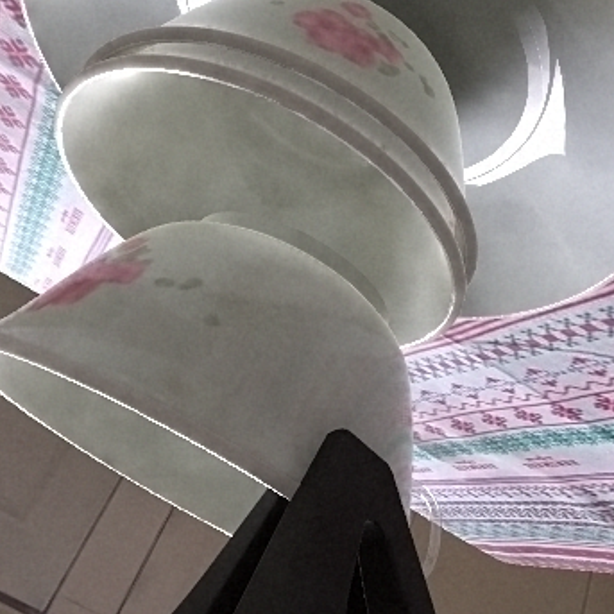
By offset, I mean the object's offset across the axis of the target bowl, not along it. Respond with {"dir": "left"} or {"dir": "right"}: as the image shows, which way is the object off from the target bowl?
{"dir": "right"}

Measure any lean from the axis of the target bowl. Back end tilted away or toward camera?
away

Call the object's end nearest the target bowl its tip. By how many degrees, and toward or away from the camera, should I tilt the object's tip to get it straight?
2 degrees, away from the camera.

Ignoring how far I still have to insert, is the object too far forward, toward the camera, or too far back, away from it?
It's too far back.

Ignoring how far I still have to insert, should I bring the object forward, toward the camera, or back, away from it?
I should bring it forward.

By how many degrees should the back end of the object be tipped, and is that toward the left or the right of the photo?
2°, toward the right.

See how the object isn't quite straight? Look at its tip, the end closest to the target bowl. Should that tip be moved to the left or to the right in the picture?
Left
